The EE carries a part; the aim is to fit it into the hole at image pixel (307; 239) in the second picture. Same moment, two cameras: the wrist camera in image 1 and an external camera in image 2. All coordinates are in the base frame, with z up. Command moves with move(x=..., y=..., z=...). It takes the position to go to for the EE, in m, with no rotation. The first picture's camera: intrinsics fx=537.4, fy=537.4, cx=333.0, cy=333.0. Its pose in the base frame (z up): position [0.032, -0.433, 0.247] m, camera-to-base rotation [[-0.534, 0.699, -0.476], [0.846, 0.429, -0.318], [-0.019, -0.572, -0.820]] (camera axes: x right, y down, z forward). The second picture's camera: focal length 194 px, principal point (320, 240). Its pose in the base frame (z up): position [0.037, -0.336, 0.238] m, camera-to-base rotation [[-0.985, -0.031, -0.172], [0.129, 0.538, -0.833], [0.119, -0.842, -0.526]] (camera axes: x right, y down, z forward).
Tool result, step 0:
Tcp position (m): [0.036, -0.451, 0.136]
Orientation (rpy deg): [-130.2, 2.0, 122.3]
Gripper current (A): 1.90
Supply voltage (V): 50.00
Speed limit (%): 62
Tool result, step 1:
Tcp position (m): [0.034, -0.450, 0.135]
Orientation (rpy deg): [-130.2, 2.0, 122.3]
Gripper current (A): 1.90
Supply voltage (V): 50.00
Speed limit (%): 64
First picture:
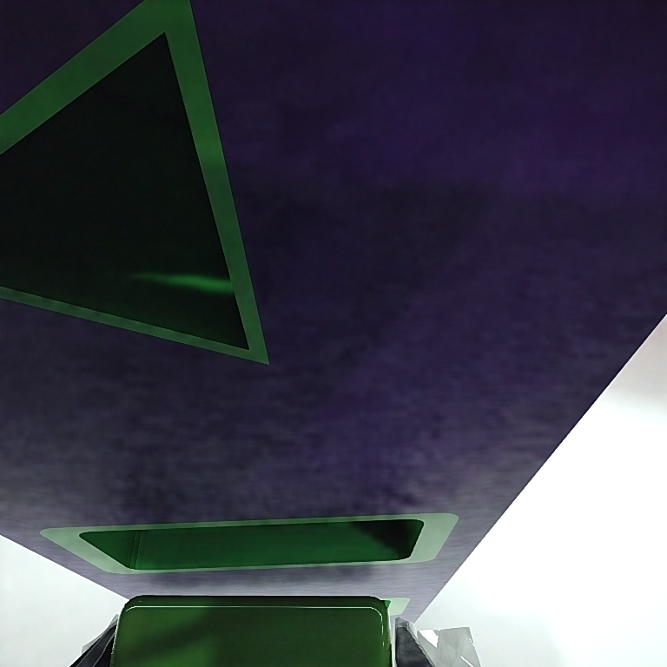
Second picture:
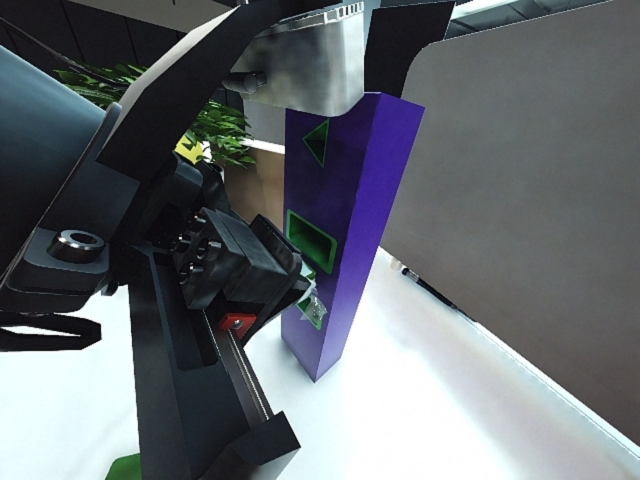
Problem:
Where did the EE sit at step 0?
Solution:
[0.036, -0.451, 0.136]
